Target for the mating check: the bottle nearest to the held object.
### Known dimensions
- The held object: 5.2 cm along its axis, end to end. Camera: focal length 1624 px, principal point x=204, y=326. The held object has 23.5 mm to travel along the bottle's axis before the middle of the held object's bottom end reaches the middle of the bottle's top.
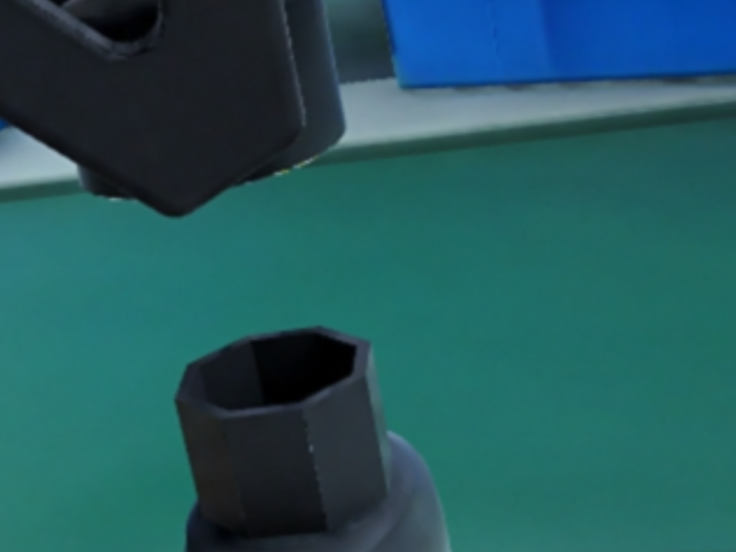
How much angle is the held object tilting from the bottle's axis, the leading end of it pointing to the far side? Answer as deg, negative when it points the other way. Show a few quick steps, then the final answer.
Leading end at x=212, y=155
10 mm back along its center line: x=191, y=54
If it were straight, that would be at x=191, y=55
The difference has a component of 0.7 px to the far side
At about 2.34 px/mm, that's 0.7 / 2.34 = 0.3 mm
Its top leans asin(0.3 / 10) = 2° that way, so its leading end points to the near side
Final answer: -2

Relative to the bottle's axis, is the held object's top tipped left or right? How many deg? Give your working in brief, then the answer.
Leading end at x=212, y=155
10 mm back along its center line: x=191, y=54
If it were straight, that would be at x=191, y=55
The difference has a component of 0.1 px left
At about 10.66 px/mm, that's 0.1 / 10.66 = 0.0 mm
Its top leans asin(0.0 / 10) = 0° that way
Final answer: 0 degrees

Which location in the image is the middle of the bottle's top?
x=273, y=370

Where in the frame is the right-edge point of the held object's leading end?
x=346, y=127

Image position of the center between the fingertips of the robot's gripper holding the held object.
x=228, y=139

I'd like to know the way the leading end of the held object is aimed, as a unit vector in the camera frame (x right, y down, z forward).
[0.21, 0.92, 0.34]

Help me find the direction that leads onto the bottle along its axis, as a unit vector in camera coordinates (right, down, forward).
[0.20, 0.91, 0.37]

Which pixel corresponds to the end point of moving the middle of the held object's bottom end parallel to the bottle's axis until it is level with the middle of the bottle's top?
x=259, y=374
